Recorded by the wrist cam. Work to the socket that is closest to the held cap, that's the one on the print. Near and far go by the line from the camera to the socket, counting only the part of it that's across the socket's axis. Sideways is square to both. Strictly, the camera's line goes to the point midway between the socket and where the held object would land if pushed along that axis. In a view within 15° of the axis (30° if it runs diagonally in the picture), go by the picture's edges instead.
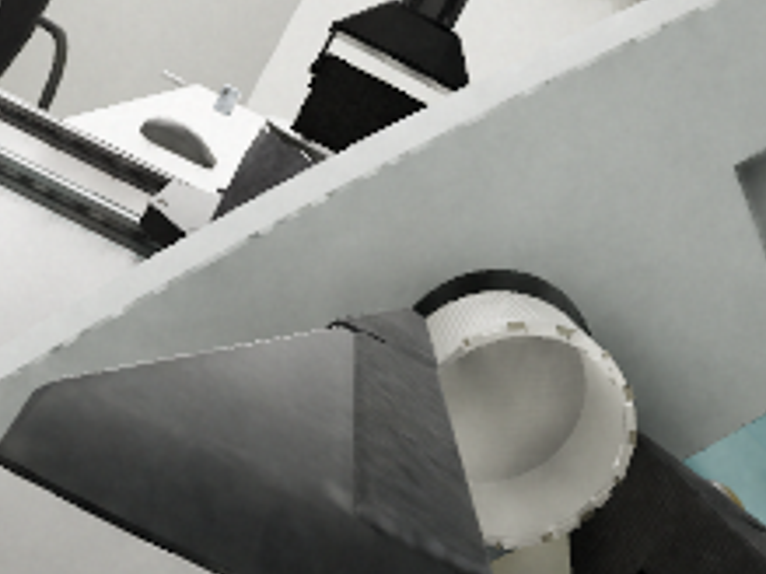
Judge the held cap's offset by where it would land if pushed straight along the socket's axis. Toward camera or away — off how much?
1 mm away from the camera.
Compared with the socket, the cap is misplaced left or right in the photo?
Left
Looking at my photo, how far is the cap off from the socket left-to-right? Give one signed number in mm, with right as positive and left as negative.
-1 mm
